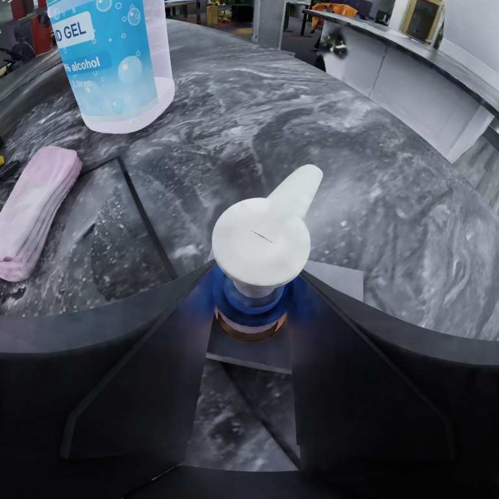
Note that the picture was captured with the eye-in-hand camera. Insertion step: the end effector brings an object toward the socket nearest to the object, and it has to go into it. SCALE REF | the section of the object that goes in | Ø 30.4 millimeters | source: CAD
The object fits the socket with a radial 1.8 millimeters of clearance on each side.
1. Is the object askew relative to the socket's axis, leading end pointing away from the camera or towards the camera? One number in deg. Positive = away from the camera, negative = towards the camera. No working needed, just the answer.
+3

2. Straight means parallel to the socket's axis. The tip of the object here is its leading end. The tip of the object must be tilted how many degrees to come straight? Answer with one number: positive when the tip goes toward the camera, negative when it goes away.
+3°

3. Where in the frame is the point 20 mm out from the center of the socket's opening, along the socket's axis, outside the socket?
[254, 288]

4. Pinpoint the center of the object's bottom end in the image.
[251, 299]

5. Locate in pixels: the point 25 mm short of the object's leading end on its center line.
[254, 281]

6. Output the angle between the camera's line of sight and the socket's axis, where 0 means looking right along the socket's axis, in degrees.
17

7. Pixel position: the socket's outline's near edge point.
[243, 339]

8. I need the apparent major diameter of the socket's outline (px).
74

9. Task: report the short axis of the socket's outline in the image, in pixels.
69

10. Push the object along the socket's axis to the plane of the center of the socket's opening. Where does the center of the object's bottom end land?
[250, 303]

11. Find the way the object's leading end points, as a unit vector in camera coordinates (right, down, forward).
[-0.04, 0.44, 0.90]

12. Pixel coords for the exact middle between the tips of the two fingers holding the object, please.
[251, 269]

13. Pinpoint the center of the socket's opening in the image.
[251, 303]

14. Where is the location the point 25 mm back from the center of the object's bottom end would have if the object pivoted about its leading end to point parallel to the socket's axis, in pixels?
[256, 278]
